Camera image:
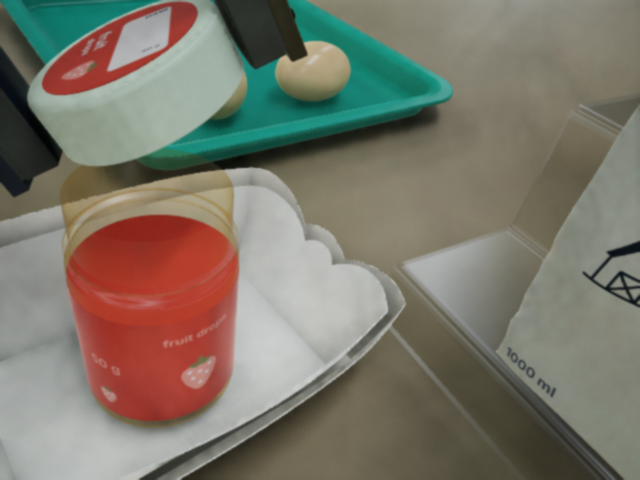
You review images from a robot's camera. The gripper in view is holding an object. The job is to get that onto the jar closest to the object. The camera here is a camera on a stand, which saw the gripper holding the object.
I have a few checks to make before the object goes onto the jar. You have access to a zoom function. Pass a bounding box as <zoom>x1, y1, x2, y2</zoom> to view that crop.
<zoom>0, 50, 370, 420</zoom>
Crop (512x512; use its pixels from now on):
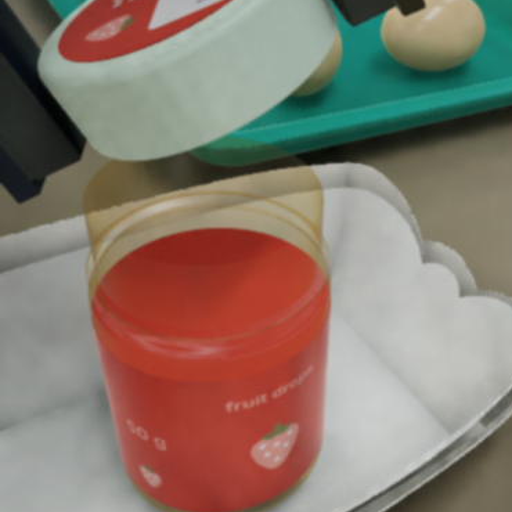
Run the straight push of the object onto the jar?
No. Tilt the object's tail end 26° to the right, pivoting on its bottom. Move the object 3 mm to the left and 13 mm nearer to the camera. Then push it straight on.
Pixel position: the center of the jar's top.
(207, 192)
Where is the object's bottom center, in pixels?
(213, 73)
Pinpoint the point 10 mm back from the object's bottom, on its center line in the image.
(187, 30)
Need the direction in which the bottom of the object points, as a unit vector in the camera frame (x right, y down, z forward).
[0.32, 0.68, 0.67]
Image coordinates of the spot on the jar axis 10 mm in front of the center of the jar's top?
(204, 150)
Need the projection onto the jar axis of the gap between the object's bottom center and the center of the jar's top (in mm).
20
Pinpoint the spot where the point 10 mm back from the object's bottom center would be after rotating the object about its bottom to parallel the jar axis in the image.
(210, 25)
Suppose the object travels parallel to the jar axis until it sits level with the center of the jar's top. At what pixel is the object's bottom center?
(219, 157)
